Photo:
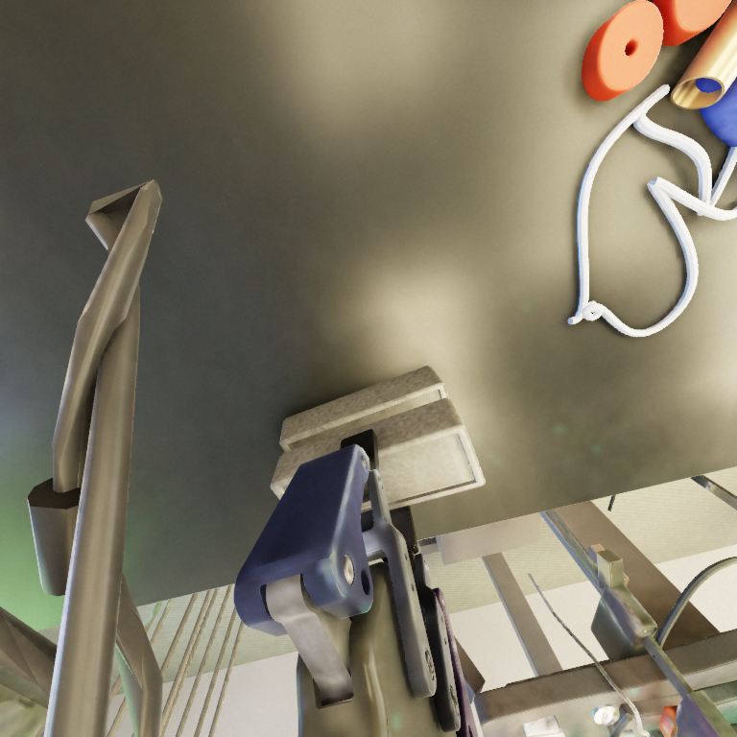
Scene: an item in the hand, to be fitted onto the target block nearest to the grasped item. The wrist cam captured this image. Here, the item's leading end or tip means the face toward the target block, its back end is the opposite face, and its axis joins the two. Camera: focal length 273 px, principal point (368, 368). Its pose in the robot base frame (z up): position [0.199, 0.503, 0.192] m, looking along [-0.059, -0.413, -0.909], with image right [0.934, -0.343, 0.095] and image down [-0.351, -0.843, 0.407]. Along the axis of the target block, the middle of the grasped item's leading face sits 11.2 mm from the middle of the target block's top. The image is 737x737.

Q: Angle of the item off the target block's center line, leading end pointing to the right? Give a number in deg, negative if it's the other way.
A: 8
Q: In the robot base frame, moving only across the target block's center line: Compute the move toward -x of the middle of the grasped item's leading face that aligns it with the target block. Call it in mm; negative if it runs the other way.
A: -1
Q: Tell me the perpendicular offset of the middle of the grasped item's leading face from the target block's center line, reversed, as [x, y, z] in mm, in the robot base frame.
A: [0.9, 2.7, 0.0]
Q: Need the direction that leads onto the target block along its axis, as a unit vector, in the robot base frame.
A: [0.00, 0.00, -1.00]
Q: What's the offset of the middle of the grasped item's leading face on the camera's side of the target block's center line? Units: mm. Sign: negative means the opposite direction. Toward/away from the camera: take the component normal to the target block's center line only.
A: -3
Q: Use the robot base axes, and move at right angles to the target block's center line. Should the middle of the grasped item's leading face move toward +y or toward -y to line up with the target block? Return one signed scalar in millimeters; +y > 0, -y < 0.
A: 3
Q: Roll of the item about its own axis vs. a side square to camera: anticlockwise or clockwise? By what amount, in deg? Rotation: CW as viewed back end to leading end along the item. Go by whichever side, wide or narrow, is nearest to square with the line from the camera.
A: anticlockwise, 26 deg
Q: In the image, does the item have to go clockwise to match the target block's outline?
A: Yes.
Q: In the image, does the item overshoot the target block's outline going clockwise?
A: No.
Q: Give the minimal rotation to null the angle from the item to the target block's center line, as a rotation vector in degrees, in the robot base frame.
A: [3, 8, 0]
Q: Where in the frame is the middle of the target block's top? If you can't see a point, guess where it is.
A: (371, 437)
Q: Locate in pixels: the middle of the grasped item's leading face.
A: (372, 451)
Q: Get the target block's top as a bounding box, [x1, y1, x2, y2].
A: [277, 380, 459, 487]
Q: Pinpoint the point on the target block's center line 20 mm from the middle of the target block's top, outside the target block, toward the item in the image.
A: (374, 456)
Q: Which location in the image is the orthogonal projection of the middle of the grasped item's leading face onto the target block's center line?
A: (372, 447)
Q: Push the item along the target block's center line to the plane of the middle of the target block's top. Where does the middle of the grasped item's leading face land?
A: (371, 440)
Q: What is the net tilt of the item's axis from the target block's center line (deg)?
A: 8 deg
